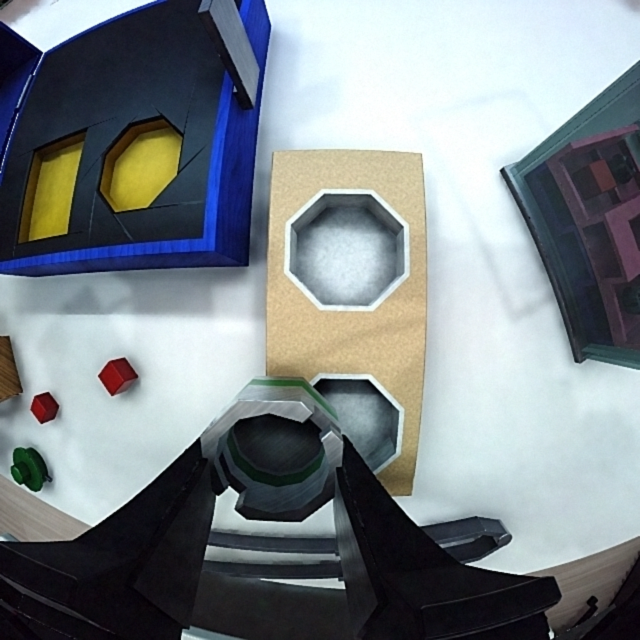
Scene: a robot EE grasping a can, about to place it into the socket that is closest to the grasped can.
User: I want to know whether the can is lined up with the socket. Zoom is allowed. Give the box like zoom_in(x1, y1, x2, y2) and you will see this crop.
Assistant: zoom_in(140, 220, 530, 610)
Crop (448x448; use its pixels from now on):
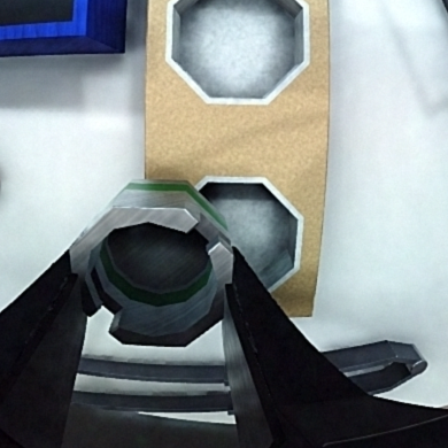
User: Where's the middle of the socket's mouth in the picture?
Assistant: x=233, y=243
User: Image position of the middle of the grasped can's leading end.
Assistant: x=160, y=240
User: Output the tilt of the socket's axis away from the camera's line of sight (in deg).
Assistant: 22°
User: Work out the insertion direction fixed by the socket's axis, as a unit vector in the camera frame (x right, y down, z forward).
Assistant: [0.06, -0.03, 1.00]
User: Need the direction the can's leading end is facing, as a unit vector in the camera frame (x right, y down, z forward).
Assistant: [-0.03, -0.05, 1.00]
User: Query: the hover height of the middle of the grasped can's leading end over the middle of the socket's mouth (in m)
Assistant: 0.007 m
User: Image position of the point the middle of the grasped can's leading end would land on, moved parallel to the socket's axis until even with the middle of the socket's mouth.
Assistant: x=164, y=233
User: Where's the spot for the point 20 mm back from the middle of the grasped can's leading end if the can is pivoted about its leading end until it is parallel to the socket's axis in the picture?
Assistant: x=147, y=265
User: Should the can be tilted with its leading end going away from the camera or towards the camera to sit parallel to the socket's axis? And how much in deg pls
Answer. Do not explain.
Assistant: 0°
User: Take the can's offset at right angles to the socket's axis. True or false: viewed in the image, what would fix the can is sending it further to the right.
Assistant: True
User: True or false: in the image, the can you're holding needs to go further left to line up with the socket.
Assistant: False
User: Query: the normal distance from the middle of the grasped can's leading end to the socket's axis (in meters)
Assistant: 0.024 m
